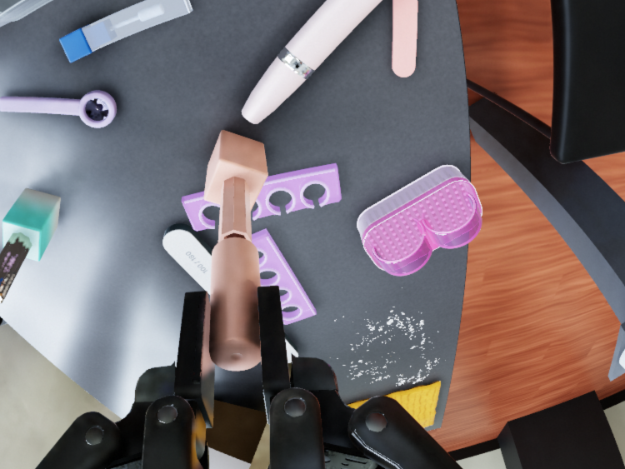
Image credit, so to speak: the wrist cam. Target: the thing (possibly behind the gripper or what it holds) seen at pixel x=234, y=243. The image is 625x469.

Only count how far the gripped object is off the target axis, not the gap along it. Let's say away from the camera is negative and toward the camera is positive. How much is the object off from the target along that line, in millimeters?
+2 mm
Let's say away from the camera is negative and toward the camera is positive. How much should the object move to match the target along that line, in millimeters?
-2 mm
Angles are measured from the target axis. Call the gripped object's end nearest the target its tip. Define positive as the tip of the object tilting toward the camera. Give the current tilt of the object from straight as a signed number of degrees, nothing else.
-2
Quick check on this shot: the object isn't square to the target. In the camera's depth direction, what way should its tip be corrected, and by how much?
Toward the camera, 2°
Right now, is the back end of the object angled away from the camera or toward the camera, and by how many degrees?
Toward the camera, 2 degrees
